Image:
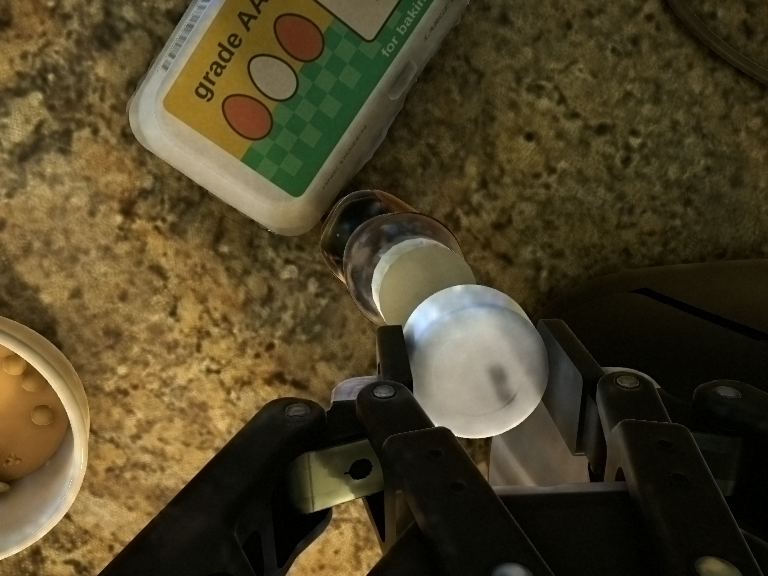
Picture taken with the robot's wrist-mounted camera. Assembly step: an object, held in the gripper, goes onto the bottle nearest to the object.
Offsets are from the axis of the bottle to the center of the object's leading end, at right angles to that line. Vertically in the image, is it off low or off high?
Low
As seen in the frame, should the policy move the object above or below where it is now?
Above
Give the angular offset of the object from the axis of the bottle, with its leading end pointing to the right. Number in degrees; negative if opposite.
9
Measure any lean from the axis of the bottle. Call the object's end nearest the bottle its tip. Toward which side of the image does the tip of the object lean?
Right
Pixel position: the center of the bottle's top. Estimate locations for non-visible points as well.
[428, 295]
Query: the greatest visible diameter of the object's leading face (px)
137 px
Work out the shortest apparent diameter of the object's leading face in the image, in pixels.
127 px
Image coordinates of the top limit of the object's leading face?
[469, 284]
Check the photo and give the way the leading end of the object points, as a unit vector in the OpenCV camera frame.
[-0.02, -0.24, 0.97]
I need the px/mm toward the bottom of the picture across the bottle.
2.8
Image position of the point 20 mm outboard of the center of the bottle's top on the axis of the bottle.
[443, 311]
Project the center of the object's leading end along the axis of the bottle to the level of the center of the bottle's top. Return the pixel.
[438, 318]
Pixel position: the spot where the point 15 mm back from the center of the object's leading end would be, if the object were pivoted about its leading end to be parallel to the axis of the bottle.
[483, 368]
